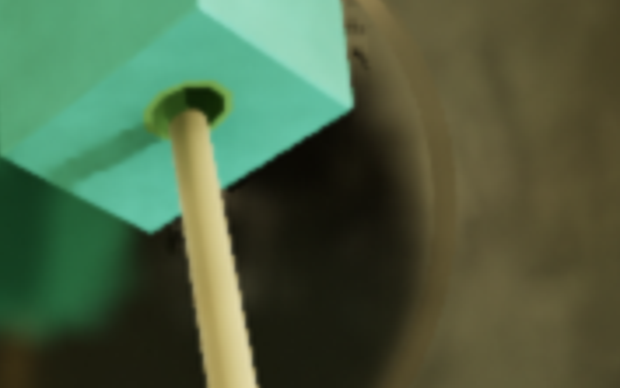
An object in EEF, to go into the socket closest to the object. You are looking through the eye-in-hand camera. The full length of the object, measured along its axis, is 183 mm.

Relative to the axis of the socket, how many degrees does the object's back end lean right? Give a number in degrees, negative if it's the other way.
3
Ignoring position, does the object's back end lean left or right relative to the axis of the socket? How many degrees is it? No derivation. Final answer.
right, 3°
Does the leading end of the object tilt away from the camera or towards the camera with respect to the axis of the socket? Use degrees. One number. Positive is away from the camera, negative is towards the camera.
10
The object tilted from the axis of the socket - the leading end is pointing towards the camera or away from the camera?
away
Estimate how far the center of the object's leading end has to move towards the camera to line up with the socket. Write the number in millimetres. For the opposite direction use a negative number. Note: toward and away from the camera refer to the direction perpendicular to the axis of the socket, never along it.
-0.2
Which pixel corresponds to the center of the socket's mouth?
(188, 110)
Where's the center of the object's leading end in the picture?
(187, 125)
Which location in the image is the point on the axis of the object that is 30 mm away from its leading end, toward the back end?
(221, 327)
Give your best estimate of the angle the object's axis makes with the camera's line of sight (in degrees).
44°
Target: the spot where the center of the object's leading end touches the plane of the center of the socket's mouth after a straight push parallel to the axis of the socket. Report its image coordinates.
(186, 109)
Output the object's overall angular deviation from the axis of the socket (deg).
10°
